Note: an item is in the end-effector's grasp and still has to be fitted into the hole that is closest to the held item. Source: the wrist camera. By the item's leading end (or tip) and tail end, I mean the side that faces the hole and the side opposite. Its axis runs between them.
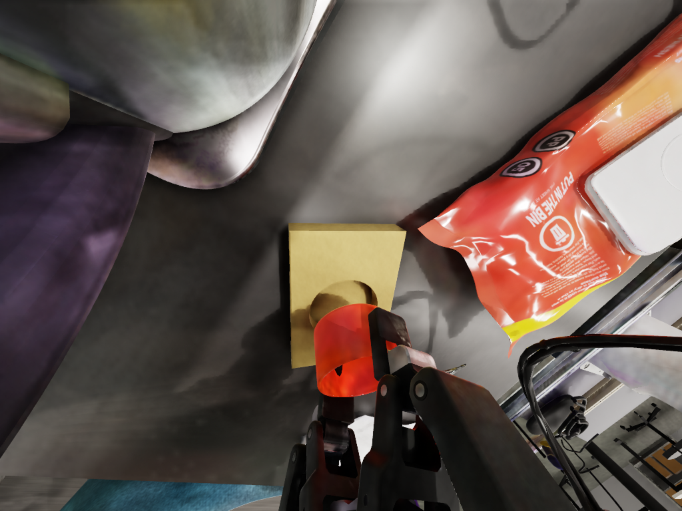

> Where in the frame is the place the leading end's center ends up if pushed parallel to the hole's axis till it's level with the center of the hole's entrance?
[344, 310]

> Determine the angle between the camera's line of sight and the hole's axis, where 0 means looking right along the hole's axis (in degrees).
41

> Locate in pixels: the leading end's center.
[350, 325]

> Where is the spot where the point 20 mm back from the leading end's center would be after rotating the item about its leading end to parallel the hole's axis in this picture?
[359, 348]

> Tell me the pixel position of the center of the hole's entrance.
[344, 310]

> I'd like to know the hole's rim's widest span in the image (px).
71

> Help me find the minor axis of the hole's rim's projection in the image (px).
55

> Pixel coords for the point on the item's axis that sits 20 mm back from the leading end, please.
[358, 353]

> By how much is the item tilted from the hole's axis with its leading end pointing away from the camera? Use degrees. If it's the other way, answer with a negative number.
-13

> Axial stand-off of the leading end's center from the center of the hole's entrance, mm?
16.2 mm

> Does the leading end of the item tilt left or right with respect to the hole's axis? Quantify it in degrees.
7 deg right

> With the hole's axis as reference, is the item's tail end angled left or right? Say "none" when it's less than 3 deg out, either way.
left
